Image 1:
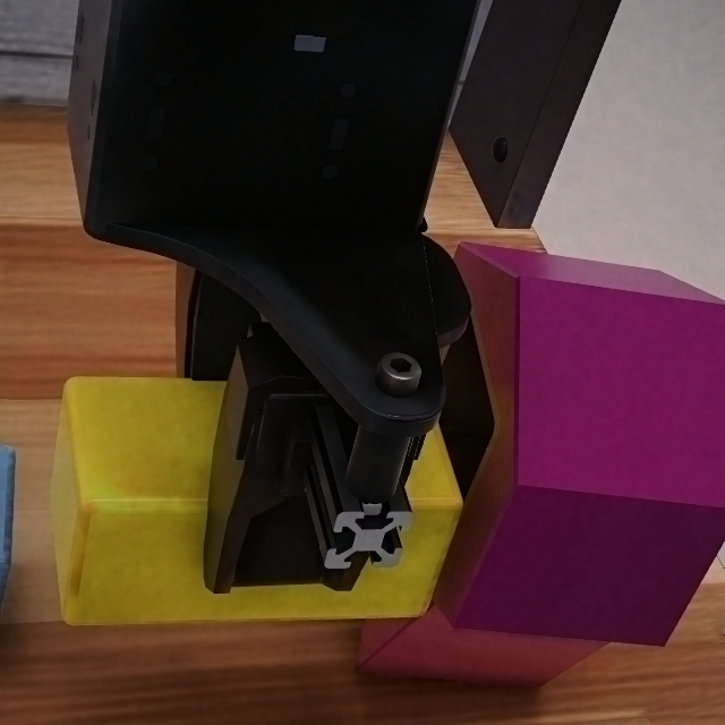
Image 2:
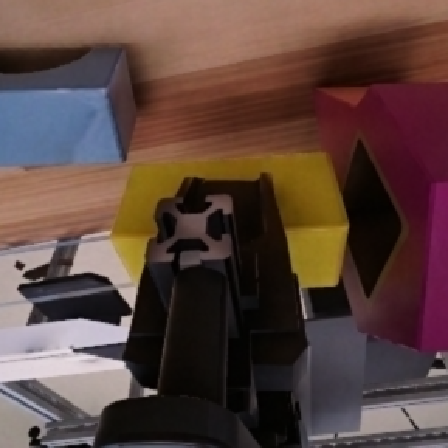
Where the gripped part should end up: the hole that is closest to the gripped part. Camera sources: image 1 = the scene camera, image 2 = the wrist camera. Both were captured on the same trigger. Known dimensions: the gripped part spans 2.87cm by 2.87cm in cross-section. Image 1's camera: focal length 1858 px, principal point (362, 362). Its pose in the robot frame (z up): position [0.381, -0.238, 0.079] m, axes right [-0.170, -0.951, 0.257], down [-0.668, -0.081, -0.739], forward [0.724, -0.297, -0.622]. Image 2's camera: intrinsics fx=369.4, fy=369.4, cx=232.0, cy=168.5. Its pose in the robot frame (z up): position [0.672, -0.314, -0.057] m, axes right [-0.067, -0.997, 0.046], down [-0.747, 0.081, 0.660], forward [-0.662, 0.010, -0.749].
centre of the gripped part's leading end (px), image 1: (427, 498)
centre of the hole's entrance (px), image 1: (454, 427)
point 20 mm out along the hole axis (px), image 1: (339, 413)
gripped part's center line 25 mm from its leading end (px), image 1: (281, 499)
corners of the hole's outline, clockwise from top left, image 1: (467, 300), (496, 426), (440, 555), (417, 427)
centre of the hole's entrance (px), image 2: (363, 217)
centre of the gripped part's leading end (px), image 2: (334, 218)
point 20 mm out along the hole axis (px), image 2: (286, 220)
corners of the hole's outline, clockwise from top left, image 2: (358, 135), (404, 226), (367, 301), (337, 211)
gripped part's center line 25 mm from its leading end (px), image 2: (249, 223)
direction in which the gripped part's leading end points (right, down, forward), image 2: [1.00, -0.06, -0.08]
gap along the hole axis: 3.7 mm
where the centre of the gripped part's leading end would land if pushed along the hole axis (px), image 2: (347, 218)
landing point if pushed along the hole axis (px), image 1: (448, 500)
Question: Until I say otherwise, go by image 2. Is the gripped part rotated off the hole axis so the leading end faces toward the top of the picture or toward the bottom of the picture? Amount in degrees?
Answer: up, 1°
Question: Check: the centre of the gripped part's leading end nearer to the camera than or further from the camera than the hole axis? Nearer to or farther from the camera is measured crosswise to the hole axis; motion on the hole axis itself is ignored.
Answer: further
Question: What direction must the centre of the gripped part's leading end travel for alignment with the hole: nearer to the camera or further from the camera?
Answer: nearer
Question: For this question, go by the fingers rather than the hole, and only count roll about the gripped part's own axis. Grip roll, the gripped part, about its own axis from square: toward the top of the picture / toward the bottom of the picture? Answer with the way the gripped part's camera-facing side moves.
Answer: down
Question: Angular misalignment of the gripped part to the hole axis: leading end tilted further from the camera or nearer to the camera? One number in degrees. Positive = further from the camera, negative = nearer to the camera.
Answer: -6
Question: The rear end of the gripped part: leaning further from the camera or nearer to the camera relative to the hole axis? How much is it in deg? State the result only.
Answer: further, 6°
